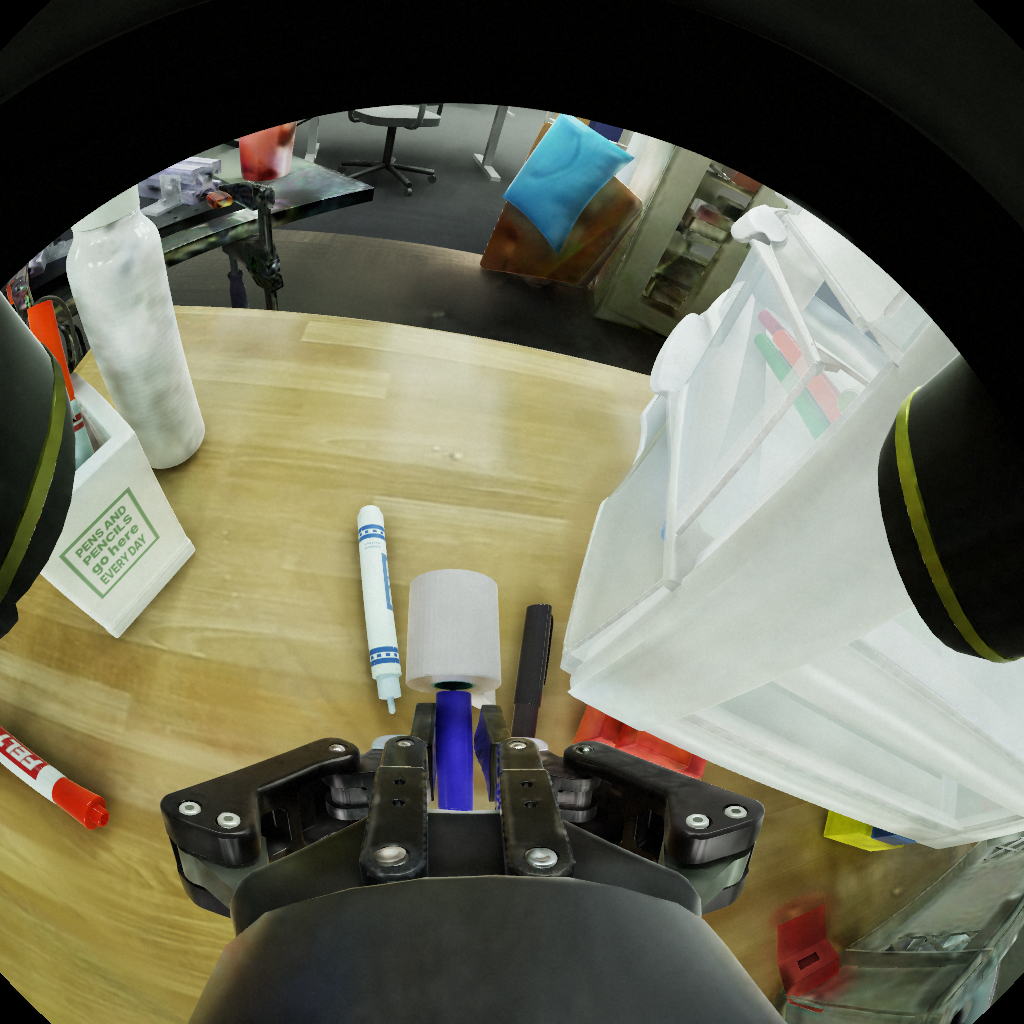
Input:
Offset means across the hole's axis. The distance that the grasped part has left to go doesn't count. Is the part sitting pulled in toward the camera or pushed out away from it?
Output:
Pushed out away from the camera, 3.4 mm.
